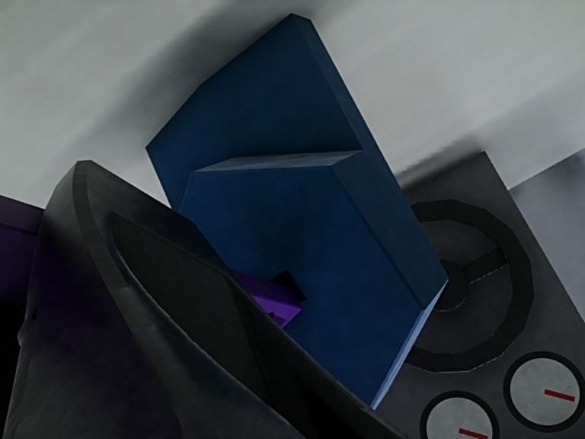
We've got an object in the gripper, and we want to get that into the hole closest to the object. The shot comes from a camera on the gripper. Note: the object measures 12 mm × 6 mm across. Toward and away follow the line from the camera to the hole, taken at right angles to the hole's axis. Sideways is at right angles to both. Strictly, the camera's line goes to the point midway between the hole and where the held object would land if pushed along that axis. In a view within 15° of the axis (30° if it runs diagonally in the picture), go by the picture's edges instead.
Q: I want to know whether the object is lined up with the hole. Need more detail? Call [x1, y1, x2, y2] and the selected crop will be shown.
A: [170, 210, 350, 390]
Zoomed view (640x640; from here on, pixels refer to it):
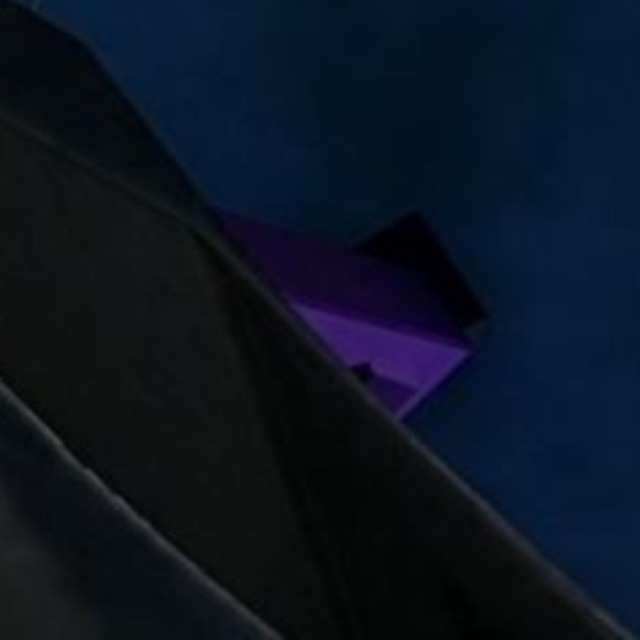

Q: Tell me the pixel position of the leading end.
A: (374, 379)

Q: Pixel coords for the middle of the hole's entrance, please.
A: (370, 323)

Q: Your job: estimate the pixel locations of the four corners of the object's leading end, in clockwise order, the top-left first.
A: (275, 409), (420, 269), (476, 349), (327, 491)

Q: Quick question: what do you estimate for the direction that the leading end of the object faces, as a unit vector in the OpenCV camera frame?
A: [0.50, 0.25, 0.83]

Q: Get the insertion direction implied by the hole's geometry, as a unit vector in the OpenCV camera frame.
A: [0.45, -0.26, 0.85]

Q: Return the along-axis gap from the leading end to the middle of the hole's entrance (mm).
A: 3.6 mm

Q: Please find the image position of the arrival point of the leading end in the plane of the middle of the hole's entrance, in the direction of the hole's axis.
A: (403, 355)

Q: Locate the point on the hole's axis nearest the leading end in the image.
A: (339, 346)

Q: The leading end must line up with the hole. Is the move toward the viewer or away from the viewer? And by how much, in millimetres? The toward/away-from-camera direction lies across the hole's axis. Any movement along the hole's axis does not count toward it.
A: away, 0.5 mm

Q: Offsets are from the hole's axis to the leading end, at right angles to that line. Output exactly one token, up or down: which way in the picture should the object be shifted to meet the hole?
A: up

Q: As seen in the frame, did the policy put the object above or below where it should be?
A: Below

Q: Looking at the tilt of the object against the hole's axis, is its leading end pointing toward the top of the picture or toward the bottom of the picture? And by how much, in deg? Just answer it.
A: down, 25°

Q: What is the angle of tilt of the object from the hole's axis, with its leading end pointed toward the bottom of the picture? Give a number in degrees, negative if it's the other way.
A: 25

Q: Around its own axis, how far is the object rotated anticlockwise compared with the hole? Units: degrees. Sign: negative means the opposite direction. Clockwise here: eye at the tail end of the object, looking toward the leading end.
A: 15

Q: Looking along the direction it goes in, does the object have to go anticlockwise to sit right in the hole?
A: No

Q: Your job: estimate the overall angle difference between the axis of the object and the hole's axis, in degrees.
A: 29°
